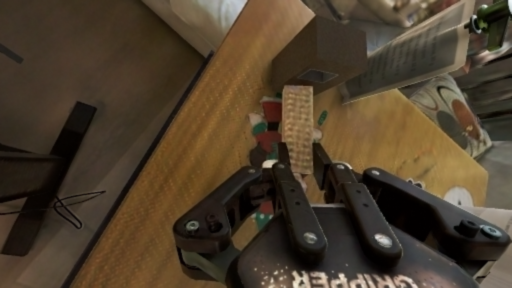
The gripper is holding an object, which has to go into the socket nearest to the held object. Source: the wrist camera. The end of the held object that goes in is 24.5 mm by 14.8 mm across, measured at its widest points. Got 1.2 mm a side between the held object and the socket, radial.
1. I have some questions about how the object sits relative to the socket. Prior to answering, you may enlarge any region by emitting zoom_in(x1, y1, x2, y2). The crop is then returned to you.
zoom_in(210, 40, 350, 180)
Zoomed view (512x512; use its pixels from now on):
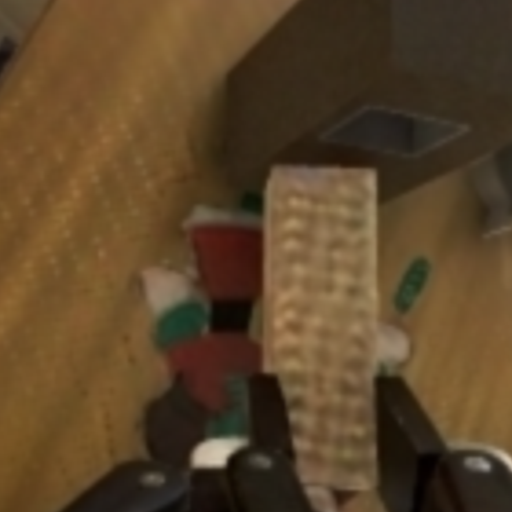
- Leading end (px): (317, 179)
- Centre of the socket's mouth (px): (393, 133)
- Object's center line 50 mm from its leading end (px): (318, 380)
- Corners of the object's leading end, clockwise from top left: (272, 164), (375, 167), (359, 194), (264, 191)
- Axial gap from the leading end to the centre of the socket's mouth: 0.70 cm
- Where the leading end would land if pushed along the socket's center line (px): (317, 152)
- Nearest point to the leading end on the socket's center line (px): (394, 162)

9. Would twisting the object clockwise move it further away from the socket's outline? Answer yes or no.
No

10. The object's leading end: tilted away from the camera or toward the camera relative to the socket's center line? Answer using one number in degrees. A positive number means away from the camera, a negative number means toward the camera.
+4.9

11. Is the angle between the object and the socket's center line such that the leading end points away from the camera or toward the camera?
Away

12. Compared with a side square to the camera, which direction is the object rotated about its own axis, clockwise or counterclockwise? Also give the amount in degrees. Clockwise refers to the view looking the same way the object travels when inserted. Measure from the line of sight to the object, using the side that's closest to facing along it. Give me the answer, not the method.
Clockwise, 11.4°

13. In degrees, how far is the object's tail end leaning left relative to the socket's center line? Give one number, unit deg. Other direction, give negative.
+0.7

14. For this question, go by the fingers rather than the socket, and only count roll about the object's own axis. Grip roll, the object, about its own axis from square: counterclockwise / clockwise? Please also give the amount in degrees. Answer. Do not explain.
Clockwise, 1.3°
